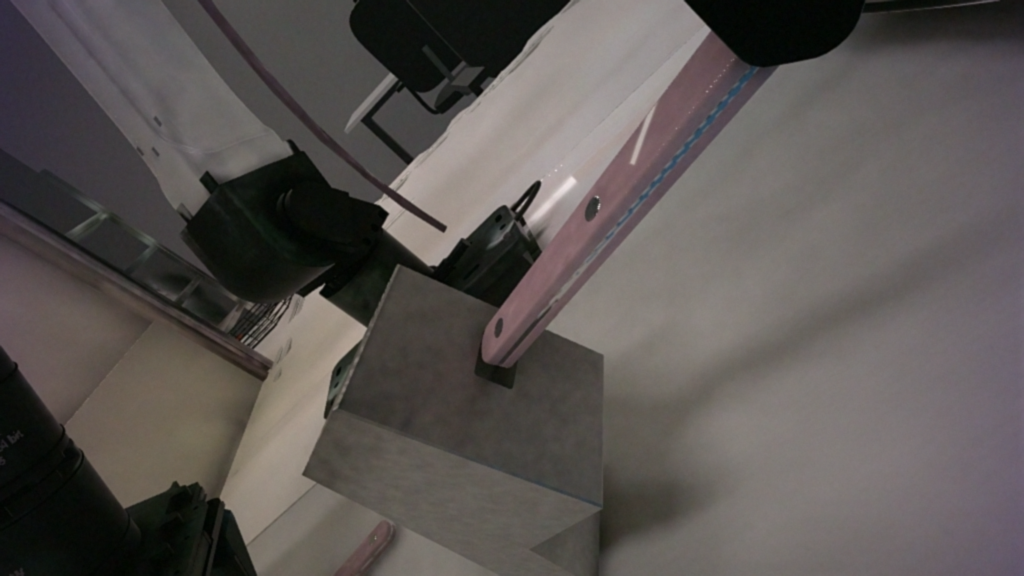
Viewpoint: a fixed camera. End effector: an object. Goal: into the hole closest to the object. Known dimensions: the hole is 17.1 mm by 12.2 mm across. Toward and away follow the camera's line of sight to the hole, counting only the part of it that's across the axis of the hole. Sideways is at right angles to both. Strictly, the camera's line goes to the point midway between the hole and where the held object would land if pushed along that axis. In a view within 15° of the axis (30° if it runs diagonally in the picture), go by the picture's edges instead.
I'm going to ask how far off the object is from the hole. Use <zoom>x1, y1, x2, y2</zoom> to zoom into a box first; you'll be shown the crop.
<zoom>390, 200, 600, 410</zoom>
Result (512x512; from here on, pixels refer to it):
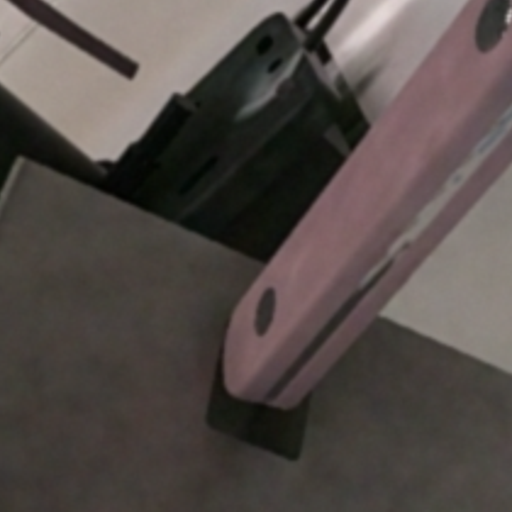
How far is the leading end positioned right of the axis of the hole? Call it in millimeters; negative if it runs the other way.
-2.0
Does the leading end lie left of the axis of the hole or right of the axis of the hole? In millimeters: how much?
left, 2.0 mm
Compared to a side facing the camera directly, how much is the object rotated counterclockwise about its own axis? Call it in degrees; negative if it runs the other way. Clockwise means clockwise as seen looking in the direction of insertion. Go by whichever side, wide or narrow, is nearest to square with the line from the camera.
34
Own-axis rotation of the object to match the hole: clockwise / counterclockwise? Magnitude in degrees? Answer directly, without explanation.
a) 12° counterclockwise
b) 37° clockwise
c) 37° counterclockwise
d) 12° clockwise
d
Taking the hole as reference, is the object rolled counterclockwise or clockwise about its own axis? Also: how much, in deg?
counterclockwise, 12°
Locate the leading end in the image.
(250, 373)
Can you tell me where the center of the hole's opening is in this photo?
(263, 384)
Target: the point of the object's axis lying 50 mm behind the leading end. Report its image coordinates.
(483, 92)
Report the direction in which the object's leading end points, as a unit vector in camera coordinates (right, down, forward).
[-0.44, 0.59, 0.68]
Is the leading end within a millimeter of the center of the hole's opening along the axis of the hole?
yes
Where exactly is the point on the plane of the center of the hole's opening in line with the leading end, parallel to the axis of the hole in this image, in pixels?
(249, 375)
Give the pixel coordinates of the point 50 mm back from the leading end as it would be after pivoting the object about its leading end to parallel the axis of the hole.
(484, 87)
